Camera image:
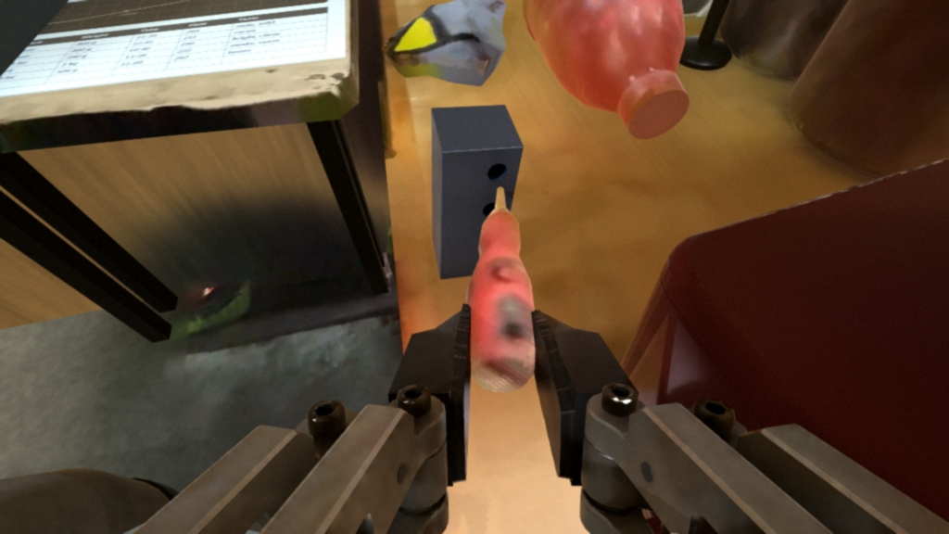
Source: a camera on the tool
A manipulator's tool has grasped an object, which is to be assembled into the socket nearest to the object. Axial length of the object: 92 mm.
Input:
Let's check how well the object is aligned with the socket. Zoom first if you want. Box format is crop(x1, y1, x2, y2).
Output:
crop(440, 150, 560, 270)
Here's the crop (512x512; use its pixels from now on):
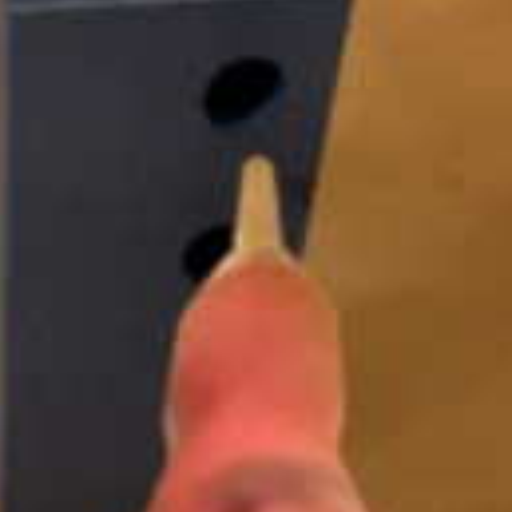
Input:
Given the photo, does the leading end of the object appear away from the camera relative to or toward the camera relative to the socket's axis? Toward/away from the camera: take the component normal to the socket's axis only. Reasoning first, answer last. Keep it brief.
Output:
Leading end at (258, 171), socket at (245, 96)
Gap along the axis ≈ 3.0 mm
Pushed straight in, it lands at (250, 151)
Its miss has a component of 53.2 px away from the camera
Scale that way ≈ 7.28 px/mm
Offset = 53.2 / 7.28 = 7.3 mm
So: away
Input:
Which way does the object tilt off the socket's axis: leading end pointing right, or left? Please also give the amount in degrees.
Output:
10° right
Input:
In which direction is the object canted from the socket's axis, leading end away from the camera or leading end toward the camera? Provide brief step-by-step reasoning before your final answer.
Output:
If it were straight, the object would be seen about 45° from end-on
It's seen about 34° from end-on
Its tail end leans 45 - 34 = 11° toward the camera, so its leading end points away from the camera
So: away
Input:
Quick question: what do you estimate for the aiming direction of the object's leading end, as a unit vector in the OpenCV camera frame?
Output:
[0.03, -0.71, 0.71]
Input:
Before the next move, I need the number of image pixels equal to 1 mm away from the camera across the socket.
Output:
7.5
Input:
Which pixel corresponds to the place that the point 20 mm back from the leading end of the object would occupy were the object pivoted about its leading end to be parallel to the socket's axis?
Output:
(308, 313)
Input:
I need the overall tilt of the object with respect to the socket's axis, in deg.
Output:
16
